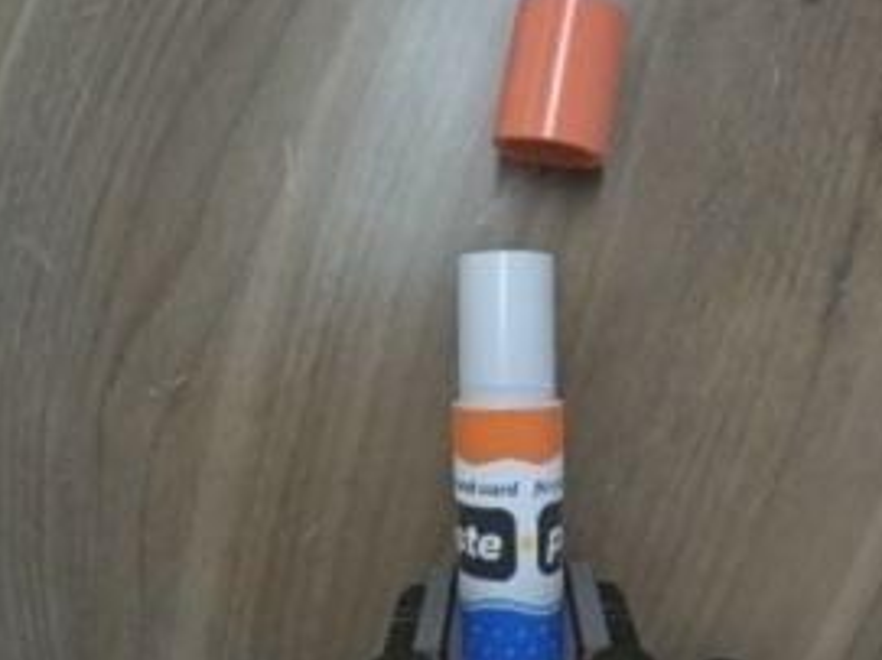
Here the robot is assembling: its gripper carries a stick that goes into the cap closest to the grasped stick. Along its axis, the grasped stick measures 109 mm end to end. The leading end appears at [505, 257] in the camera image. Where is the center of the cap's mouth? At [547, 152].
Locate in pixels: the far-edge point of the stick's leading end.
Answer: [506, 263]
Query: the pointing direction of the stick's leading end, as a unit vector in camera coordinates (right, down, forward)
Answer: [-0.01, -0.99, -0.17]
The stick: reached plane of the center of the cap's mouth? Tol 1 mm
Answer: no
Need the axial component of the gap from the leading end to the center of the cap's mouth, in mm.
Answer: 24
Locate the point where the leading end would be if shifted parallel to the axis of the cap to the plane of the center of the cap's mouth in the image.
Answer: [523, 149]
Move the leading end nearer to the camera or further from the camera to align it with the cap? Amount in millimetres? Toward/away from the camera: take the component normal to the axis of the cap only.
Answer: Hard to tell from this view: somewhere between 11 mm nearer and 3 mm further. I'd look again from closer, or from another side.
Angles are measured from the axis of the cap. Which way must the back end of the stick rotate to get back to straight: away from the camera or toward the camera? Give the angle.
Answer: Away from the camera, 4°
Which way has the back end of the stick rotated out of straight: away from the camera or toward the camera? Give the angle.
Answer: Toward the camera, 4°
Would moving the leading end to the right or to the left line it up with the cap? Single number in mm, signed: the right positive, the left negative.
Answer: 5
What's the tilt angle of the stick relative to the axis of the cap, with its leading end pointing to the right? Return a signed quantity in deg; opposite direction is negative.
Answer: -10
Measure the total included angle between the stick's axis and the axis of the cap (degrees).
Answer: 10
